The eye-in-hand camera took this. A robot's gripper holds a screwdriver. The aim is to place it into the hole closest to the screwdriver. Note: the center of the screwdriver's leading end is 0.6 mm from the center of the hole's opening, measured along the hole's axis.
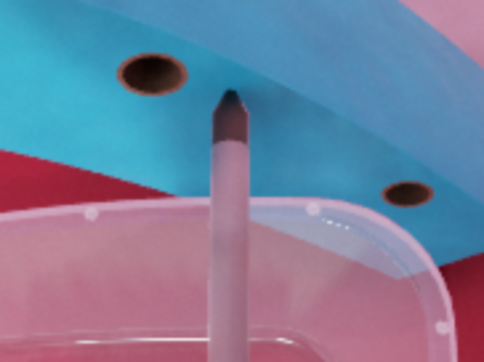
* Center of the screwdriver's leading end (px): x=230, y=90
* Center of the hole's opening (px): x=152, y=75
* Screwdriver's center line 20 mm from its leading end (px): x=229, y=224
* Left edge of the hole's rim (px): x=122, y=75
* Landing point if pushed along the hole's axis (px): x=230, y=87
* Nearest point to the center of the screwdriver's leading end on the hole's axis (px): x=151, y=78

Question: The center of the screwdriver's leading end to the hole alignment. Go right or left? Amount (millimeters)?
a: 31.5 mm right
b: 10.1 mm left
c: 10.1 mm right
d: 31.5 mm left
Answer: b

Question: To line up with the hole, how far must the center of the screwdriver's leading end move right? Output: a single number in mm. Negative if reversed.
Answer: -10.1

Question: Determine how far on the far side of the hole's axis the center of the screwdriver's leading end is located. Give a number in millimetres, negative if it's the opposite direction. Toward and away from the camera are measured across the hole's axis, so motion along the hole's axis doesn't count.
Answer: 2.2

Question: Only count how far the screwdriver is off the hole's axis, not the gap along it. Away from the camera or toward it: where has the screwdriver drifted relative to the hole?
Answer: Away from it

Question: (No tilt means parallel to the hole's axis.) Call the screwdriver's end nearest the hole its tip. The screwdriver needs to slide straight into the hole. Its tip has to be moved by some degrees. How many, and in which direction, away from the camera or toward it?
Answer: 7 degrees, away from the camera.

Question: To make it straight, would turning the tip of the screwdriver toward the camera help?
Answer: No
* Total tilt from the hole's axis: 7 deg
